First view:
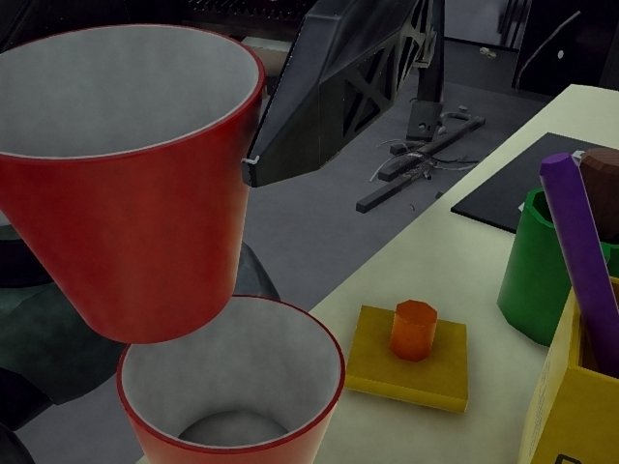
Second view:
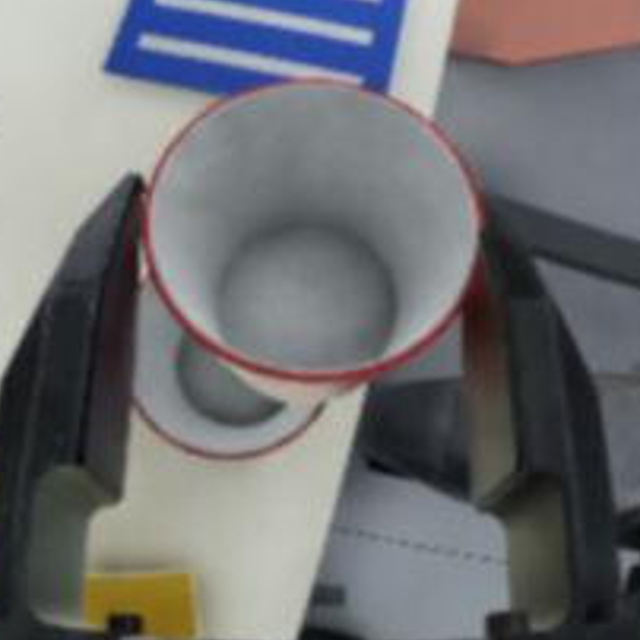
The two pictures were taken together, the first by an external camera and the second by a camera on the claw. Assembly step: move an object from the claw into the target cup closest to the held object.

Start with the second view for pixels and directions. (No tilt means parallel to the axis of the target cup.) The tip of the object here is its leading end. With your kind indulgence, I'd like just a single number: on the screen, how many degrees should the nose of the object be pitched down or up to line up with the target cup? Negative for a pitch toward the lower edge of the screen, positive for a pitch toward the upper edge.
+11°

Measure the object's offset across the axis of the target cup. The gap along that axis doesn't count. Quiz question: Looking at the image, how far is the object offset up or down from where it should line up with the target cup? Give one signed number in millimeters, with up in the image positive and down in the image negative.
+2.2 mm

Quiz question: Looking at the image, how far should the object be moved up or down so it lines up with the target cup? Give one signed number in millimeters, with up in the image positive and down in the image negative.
-2.2 mm

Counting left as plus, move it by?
17.8 mm
